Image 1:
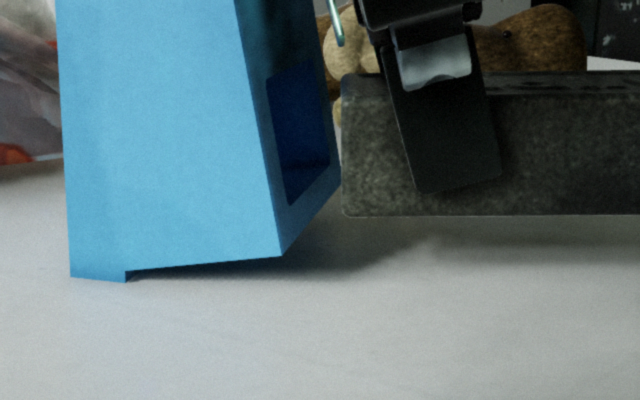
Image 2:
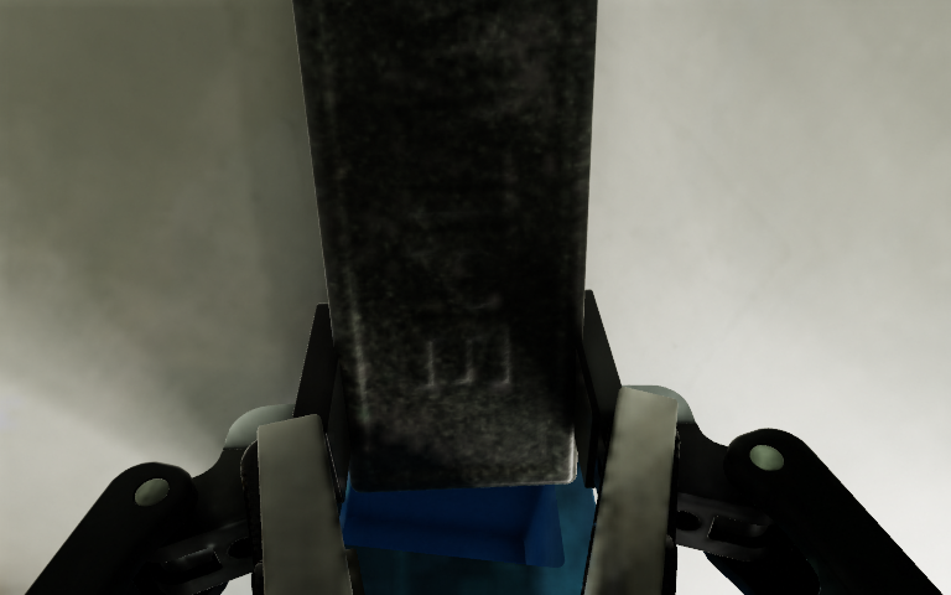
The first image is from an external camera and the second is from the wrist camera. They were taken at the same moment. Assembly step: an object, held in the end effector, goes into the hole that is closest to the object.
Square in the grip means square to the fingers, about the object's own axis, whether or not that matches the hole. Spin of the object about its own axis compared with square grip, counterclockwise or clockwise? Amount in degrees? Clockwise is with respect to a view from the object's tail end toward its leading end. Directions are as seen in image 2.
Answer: 0°
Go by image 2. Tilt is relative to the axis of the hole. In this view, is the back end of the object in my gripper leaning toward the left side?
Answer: Yes
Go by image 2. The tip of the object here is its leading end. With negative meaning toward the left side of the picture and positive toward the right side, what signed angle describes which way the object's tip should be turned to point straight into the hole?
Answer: -13°
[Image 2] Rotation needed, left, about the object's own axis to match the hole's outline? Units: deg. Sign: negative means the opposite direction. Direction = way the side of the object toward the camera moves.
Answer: 1
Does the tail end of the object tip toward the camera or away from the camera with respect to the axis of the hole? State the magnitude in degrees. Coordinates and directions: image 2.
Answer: Away, 7°
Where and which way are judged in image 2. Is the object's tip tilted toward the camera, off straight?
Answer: Yes.
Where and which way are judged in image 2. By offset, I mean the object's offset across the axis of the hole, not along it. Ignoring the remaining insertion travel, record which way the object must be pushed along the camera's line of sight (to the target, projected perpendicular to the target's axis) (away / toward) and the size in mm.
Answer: Toward, 5.2 mm
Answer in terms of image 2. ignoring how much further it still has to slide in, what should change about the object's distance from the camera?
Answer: make it closer
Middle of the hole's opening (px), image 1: (301, 126)
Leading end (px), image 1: (340, 140)
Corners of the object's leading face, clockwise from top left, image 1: (340, 73), (341, 173), (341, 218), (340, 98)
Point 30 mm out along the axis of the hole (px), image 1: (406, 112)
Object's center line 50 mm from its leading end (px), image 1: (520, 138)
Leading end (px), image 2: (462, 449)
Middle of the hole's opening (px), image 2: (453, 496)
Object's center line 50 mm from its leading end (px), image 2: (455, 253)
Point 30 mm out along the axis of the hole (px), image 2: (476, 403)
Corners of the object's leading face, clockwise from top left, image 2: (366, 417), (555, 409), (576, 487), (351, 497)
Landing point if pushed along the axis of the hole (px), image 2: (455, 480)
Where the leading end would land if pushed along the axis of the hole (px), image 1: (304, 144)
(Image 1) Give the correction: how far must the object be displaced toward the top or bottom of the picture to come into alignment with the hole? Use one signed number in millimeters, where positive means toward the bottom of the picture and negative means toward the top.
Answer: -5.2 mm
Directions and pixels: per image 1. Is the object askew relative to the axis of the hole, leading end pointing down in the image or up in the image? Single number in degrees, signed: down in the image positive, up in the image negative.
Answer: -7
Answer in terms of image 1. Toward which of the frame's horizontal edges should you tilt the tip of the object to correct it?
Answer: Toward the bottom edge
